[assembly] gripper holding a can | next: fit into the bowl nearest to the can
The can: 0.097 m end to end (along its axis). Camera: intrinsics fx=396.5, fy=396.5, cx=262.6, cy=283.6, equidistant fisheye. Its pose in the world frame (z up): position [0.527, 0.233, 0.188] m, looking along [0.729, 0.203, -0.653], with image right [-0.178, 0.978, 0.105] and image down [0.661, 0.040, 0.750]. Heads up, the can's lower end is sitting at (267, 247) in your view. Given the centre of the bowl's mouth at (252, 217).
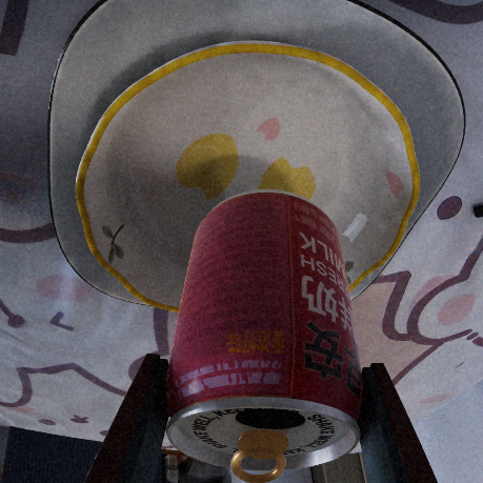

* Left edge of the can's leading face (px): (199, 252)
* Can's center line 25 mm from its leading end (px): (266, 290)
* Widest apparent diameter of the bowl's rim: 327 px
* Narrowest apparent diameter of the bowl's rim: 263 px
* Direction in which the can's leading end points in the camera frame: [0.02, -0.73, 0.68]
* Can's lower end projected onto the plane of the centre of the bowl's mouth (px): (266, 240)

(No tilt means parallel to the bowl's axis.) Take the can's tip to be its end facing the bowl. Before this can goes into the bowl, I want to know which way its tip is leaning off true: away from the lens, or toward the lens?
Away from the lens

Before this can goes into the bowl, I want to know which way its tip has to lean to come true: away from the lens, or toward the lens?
Toward the lens

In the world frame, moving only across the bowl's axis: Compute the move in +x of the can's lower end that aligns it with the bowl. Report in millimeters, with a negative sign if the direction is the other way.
-12.5

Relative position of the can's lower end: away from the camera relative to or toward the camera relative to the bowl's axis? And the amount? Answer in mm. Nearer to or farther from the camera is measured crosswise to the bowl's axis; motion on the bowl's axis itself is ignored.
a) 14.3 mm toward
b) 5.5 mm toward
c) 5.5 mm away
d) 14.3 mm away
d

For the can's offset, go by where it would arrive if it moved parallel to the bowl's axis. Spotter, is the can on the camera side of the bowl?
No

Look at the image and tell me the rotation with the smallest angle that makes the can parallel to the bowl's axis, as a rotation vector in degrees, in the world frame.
[-7, 0, 0]

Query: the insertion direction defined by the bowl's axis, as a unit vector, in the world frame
[0.00, 0.00, -1.00]

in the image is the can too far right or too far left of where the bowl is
too far right

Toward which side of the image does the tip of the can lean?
Right

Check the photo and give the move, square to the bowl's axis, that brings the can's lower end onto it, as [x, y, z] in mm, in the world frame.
[-12.5, -8.1, 0.0]
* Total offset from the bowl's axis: 14.9 mm
